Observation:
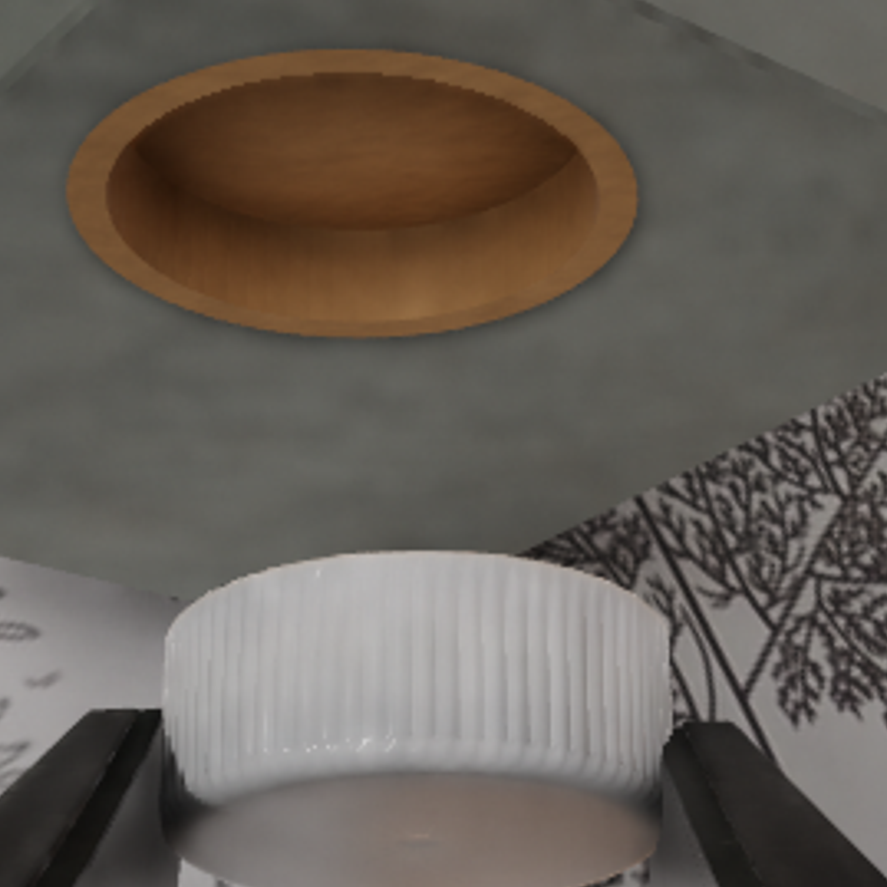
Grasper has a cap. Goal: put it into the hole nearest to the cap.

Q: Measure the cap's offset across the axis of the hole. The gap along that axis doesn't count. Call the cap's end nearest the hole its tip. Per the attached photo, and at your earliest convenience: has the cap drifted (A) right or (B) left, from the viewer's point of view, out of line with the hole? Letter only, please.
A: A
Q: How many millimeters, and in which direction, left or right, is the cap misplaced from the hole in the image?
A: 4.4 mm, right
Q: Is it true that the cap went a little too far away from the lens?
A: Yes
